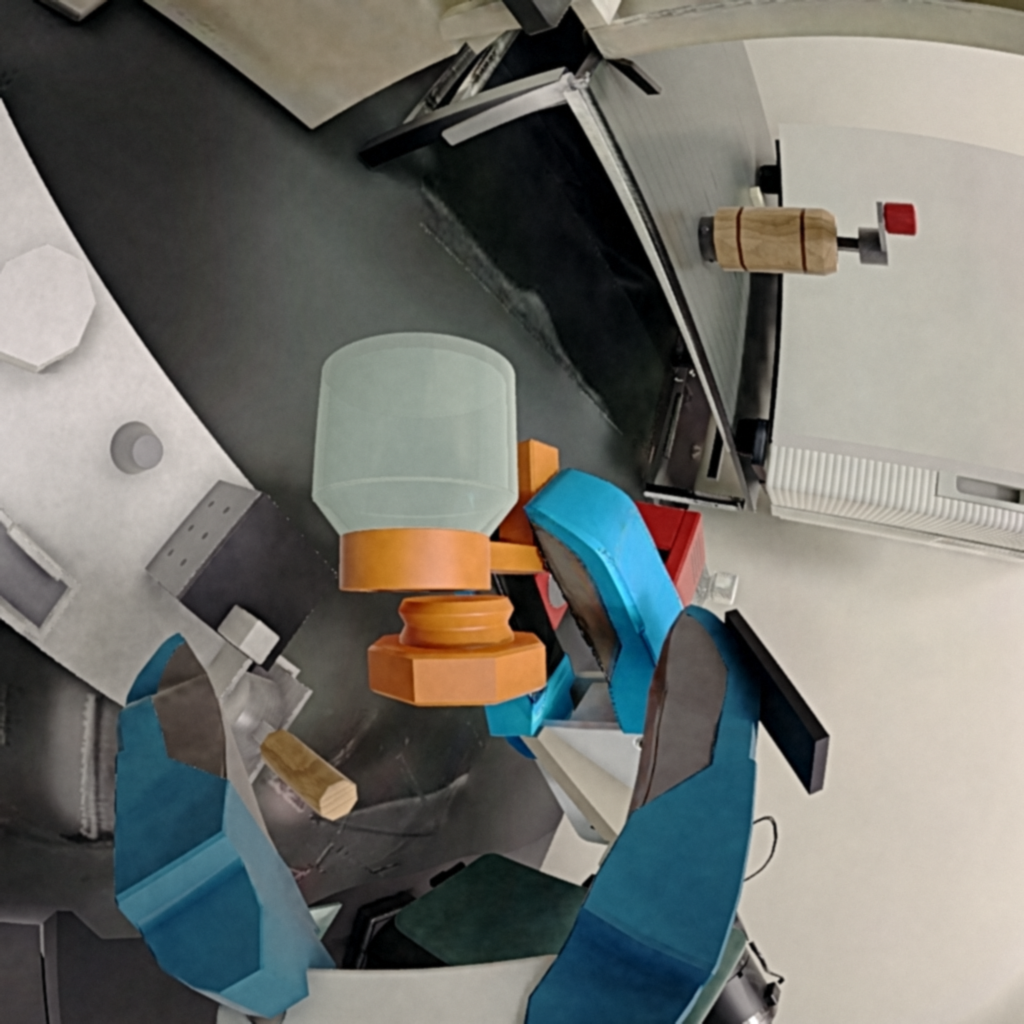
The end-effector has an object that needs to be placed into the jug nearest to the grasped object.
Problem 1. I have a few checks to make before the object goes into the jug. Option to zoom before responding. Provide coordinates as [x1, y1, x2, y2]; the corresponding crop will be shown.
[310, 410, 680, 780]
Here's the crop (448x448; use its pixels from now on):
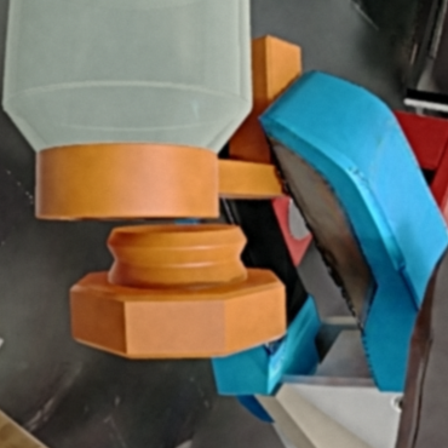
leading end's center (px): x=176, y=228
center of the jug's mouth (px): x=127, y=218
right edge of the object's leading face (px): x=242, y=226
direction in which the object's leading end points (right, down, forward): [-0.03, -0.99, 0.10]
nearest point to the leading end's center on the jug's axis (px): x=127, y=228
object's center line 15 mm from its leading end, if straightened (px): x=177, y=297
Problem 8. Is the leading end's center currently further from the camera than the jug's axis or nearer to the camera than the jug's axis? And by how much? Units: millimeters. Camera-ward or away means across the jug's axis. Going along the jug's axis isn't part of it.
Hard to tell from this view: somewhere between 12.0 mm nearer and 14.0 mm further. A closer look or another angle would help.
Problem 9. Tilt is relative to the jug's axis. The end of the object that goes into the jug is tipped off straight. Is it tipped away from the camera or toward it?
toward
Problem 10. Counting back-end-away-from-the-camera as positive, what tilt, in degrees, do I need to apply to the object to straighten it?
-4.0 degrees
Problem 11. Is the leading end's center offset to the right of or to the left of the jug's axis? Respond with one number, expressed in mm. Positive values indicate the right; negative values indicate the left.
10.7
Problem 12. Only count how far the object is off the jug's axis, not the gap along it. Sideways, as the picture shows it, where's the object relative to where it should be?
Too far right
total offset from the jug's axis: 10.9 mm
